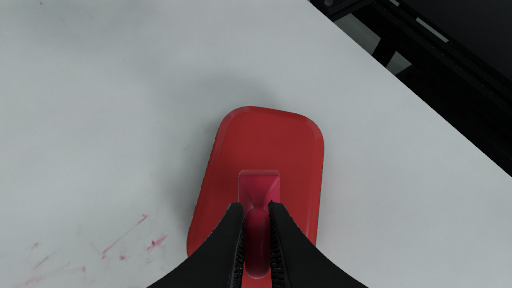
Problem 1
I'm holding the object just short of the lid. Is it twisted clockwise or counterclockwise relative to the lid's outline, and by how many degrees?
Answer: Counterclockwise, 11 degrees.
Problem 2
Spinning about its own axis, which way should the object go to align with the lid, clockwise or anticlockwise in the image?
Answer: It should go clockwise.
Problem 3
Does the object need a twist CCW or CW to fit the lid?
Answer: It needs an 11° twist CW.
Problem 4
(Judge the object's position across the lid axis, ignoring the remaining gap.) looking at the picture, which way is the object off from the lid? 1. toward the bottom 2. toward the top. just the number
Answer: 1
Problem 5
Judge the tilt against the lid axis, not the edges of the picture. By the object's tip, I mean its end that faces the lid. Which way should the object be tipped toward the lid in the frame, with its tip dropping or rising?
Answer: dropping
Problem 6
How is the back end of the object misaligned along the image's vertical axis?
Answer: Tilted down
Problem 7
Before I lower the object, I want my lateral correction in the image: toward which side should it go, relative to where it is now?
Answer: The right.
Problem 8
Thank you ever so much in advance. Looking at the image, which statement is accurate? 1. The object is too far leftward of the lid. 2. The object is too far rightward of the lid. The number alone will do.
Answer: 1
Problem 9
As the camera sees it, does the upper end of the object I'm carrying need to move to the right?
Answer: Yes
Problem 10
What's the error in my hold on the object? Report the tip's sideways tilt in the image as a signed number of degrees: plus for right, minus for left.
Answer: 2°
